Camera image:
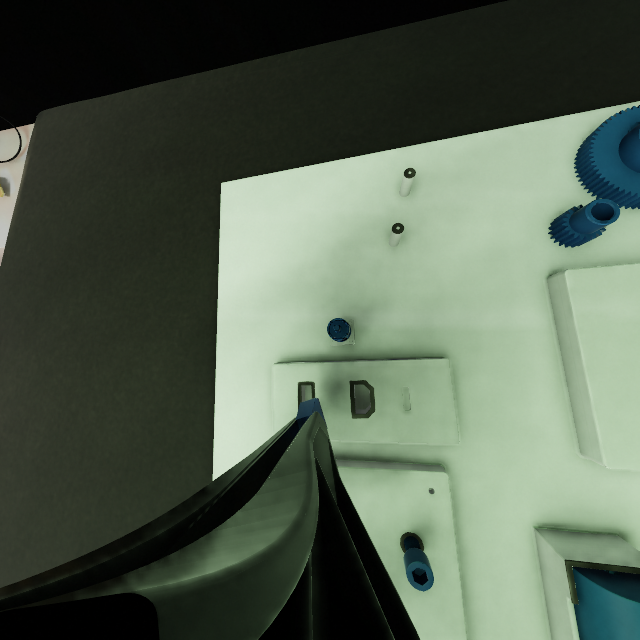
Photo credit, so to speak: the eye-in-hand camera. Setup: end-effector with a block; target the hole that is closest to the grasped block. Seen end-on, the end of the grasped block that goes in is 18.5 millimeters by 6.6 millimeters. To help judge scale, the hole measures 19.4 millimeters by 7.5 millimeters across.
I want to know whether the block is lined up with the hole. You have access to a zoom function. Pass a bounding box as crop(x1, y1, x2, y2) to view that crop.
crop(280, 360, 380, 460)
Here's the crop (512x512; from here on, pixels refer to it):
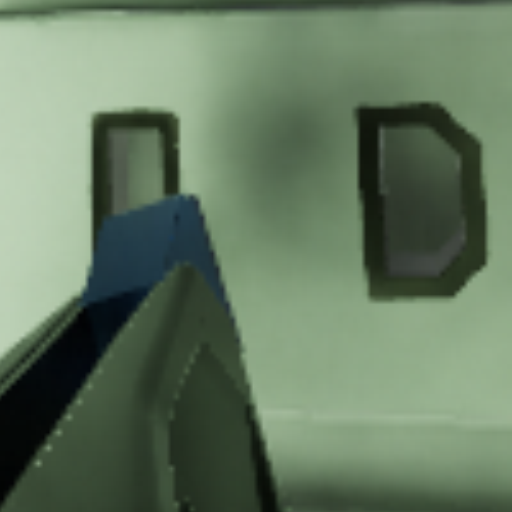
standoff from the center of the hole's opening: 12 mm
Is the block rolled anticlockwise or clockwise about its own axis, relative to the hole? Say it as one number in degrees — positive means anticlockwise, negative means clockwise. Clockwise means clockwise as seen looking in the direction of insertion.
+17
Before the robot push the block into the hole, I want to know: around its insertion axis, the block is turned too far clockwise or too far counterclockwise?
Too far counterclockwise
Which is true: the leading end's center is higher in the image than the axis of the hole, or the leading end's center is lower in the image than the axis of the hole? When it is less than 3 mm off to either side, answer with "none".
lower
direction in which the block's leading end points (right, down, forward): [0.22, 0.17, 0.96]
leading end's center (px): (194, 279)
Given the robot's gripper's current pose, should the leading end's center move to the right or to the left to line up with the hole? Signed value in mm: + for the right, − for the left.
-10
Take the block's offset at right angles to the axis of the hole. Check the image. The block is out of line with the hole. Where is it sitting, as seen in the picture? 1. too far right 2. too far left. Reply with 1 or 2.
1
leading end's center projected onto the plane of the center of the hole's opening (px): (212, 253)
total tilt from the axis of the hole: 3°
